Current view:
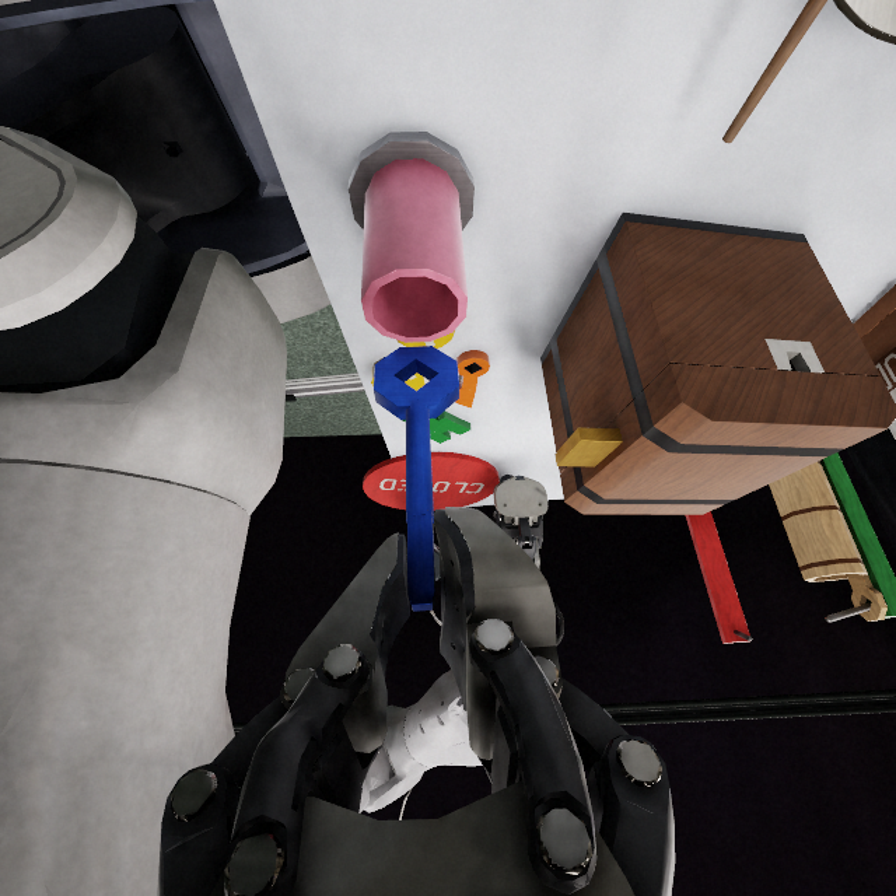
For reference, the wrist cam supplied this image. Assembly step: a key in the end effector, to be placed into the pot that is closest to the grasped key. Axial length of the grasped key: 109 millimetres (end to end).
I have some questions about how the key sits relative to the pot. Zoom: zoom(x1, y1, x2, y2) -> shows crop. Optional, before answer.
zoom(170, 240, 590, 660)
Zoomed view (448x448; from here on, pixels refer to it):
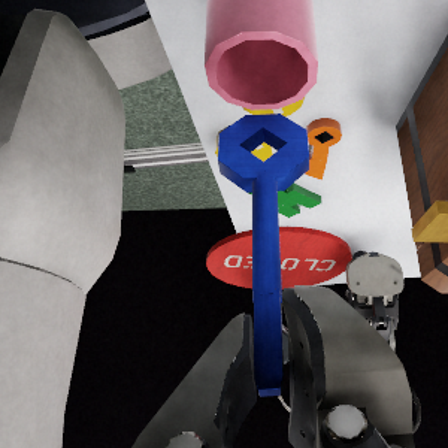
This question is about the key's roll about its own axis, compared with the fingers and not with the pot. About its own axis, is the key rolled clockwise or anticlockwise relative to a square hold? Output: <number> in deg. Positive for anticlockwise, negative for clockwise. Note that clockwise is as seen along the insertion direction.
-1
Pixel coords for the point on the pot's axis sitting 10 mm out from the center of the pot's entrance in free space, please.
(262, 93)
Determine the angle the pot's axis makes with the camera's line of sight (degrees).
48°
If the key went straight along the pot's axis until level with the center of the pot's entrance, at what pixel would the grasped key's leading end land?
(262, 81)
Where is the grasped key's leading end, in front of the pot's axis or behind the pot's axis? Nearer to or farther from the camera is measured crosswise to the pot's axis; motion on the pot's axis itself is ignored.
behind
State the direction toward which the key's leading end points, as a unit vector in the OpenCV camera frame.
[-0.06, -0.80, 0.60]
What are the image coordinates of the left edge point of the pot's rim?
(214, 75)
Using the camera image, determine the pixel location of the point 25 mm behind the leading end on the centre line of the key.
(264, 166)
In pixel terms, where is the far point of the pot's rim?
(262, 105)
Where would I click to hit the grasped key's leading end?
(263, 121)
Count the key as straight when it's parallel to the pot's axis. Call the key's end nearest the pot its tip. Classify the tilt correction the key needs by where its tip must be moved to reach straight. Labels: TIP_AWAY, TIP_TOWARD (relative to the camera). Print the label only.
TIP_TOWARD
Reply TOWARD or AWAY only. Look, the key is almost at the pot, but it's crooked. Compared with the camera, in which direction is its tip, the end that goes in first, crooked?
AWAY
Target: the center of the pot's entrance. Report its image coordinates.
(262, 74)
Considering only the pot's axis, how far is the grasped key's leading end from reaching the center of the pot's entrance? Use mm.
21 mm
